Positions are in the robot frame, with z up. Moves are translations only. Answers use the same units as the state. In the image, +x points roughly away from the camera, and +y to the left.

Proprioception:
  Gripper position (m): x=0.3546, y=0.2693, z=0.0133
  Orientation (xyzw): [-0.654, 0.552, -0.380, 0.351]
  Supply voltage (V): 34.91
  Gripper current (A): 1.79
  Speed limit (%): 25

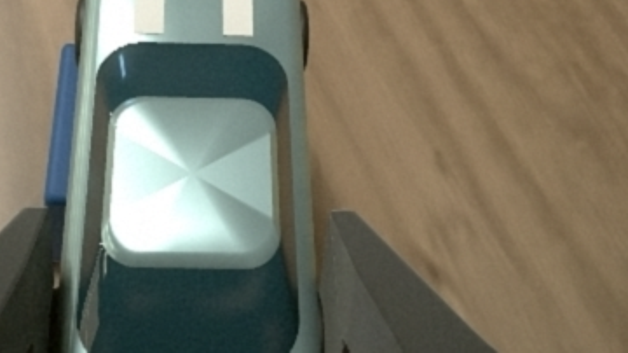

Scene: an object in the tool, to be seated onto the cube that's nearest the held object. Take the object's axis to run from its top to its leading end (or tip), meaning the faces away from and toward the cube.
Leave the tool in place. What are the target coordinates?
x=0.3546, y=0.2693, z=0.0133

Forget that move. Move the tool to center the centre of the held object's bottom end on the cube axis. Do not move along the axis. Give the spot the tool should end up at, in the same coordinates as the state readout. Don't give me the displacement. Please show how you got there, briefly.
Now at x=0.3546, y=0.2693, z=0.0133
Move by x=0.0105, y=0.0075, z=0.0000
x: 0.3546 + 0.0105 = 0.3651
y: 0.2693 + 0.0075 = 0.2768
z: 0.0133 + 0.0000 = 0.0133
Answer: x=0.3651, y=0.2768, z=0.0133
